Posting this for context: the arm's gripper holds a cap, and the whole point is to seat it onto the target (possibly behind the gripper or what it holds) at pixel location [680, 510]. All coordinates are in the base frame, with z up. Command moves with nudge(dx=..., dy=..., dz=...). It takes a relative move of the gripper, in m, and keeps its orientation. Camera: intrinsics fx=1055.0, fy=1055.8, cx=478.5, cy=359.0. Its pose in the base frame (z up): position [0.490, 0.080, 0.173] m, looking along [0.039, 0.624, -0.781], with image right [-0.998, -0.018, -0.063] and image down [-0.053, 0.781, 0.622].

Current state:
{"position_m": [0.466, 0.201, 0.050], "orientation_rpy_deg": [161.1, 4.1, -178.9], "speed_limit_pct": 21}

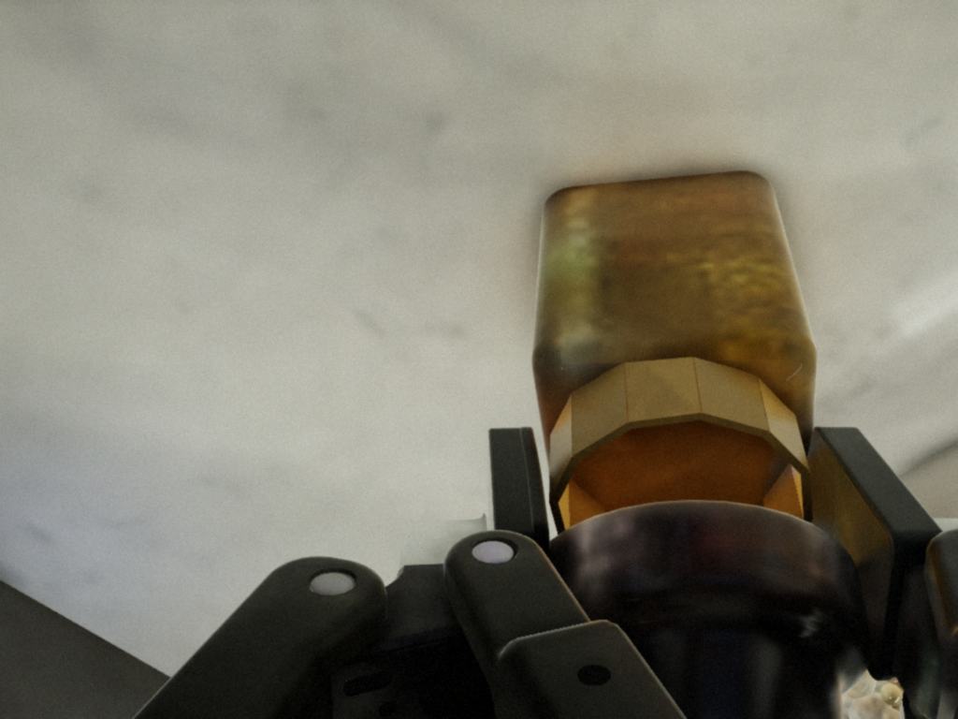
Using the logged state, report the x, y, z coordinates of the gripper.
[0.466, 0.201, 0.050]
